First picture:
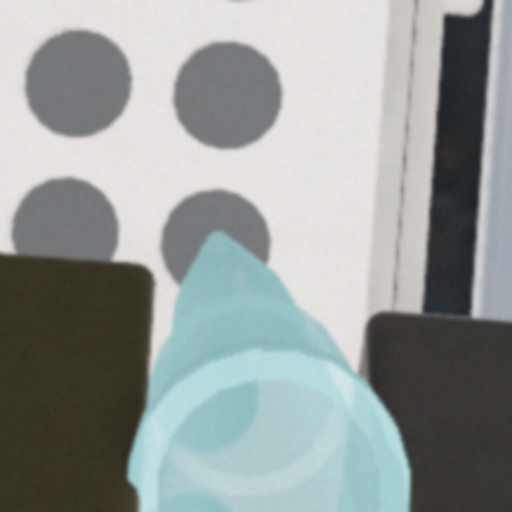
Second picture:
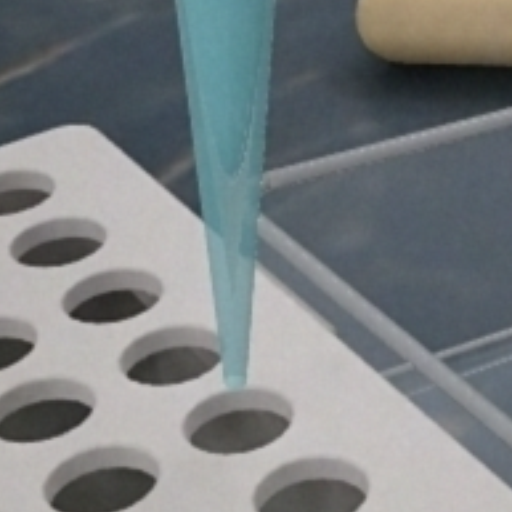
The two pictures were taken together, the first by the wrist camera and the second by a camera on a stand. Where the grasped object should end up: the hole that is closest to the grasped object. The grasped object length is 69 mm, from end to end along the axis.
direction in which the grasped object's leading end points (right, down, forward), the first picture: [-0.03, -0.04, 1.00]
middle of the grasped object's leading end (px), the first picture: [218, 243]
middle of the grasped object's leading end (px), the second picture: [235, 382]
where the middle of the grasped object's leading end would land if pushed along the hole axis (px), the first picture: [219, 242]
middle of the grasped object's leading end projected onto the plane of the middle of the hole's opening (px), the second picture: [240, 416]
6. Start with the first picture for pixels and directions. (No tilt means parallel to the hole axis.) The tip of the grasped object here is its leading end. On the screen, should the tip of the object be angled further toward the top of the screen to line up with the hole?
No
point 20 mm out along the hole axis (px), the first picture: [205, 245]
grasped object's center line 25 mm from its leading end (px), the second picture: [227, 78]
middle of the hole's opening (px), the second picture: [237, 419]
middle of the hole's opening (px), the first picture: [214, 244]
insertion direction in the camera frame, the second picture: [0.03, 0.87, 0.49]
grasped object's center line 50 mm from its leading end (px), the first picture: [247, 376]
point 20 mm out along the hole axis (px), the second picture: [200, 178]
